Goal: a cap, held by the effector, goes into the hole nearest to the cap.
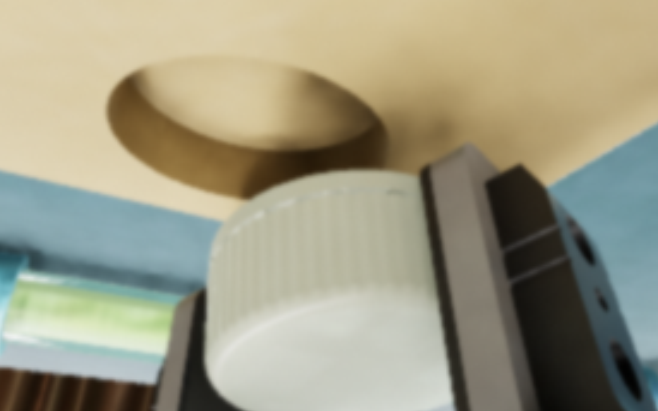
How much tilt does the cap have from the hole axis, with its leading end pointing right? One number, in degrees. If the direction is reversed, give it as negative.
-7

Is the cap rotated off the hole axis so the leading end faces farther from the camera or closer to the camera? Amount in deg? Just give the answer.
14 deg farther

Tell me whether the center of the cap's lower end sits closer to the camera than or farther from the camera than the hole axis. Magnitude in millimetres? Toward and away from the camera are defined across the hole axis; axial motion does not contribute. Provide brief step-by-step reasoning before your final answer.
Leading end at [348, 257], hole at [251, 142]
Gap along the axis ≈ 16.2 mm
Pushed straight in, it lands at [355, 164]
Its miss has a component of 9.9 px farther from the camera
Scale that way ≈ 3.04 px/mm
Offset = 9.9 / 3.04 = 3.3 mm
Final answer: 3.3 mm farther

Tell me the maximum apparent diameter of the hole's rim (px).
287

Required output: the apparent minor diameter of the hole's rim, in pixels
141

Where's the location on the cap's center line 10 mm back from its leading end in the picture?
[354, 316]

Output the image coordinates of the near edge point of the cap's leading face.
[364, 168]

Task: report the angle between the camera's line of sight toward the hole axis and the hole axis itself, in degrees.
61

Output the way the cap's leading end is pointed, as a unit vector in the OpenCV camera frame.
[-0.09, -0.76, 0.65]
